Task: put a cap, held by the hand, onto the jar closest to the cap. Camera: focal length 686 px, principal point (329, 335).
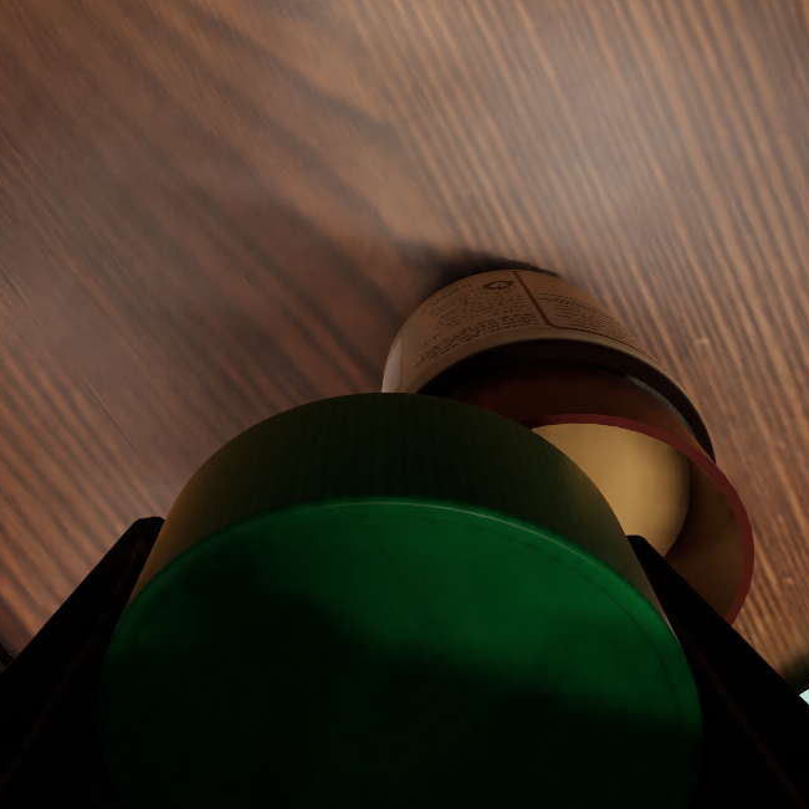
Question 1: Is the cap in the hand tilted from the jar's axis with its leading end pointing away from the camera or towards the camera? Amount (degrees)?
Towards, 0.6°
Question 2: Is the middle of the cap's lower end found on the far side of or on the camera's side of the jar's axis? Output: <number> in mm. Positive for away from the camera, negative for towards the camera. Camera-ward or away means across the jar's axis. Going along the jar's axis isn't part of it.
-12.9
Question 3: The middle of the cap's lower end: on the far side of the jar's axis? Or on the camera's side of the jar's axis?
Camera's side
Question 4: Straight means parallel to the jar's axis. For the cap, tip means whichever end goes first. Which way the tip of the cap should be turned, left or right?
It should be turned to the right.
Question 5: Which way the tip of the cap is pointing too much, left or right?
It points too much to the left.
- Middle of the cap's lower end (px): (387, 608)
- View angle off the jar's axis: 39.7°
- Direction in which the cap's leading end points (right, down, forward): [0.07, -0.34, 0.94]
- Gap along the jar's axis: 19.9 mm
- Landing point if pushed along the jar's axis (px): (390, 525)
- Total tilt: 1.7°
